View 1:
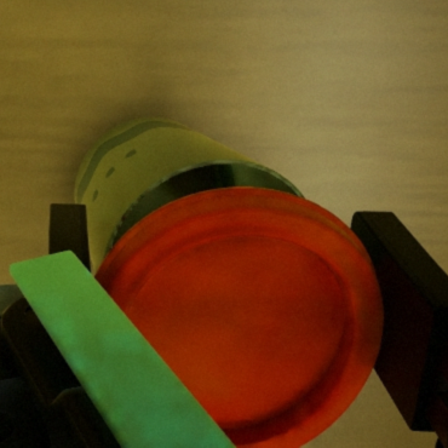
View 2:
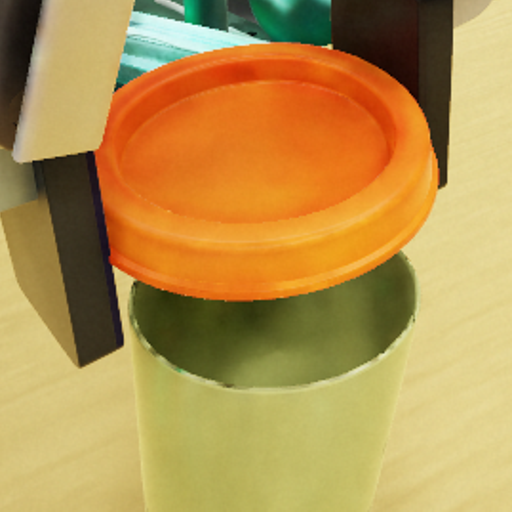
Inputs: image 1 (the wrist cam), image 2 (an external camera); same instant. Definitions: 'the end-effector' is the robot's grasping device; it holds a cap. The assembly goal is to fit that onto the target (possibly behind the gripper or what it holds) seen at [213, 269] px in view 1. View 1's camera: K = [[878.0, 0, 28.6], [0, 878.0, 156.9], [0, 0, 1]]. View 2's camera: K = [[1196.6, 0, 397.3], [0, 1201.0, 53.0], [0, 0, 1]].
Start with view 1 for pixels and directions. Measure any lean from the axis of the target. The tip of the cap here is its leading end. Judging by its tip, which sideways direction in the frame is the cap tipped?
Right

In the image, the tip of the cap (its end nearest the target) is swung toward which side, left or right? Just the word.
right

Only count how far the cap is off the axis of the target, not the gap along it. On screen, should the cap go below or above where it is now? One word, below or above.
above

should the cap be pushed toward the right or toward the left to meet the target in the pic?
toward the right

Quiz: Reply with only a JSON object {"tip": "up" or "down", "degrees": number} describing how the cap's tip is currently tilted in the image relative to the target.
{"tip": "up", "degrees": 4}
